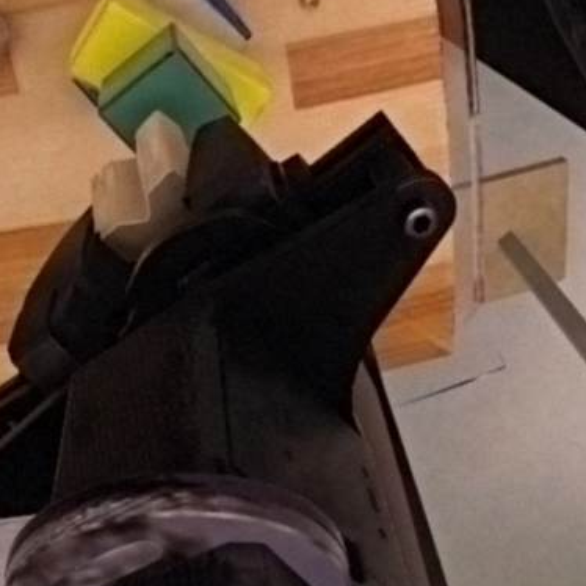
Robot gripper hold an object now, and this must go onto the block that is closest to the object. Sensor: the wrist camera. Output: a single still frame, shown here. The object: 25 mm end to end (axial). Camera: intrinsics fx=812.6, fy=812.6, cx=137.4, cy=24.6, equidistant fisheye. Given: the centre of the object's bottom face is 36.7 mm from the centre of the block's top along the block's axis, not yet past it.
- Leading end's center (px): (161,173)
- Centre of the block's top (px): (170,117)
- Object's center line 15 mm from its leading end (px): (169,210)
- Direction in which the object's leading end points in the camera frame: [-0.10, -0.38, 0.92]
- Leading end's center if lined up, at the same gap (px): (176,172)
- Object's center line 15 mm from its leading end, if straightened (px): (163,201)
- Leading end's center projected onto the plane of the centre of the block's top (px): (157,118)
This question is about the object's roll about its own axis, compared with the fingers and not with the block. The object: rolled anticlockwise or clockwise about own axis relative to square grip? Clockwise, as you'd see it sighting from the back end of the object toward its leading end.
Anticlockwise
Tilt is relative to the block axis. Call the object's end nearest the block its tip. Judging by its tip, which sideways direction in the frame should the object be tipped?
Right
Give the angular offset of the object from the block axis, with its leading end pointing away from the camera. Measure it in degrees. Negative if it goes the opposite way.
-9
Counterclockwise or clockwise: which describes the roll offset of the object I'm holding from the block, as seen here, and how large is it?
Counterclockwise, 9°.
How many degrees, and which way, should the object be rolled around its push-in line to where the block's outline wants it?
9° clockwise.
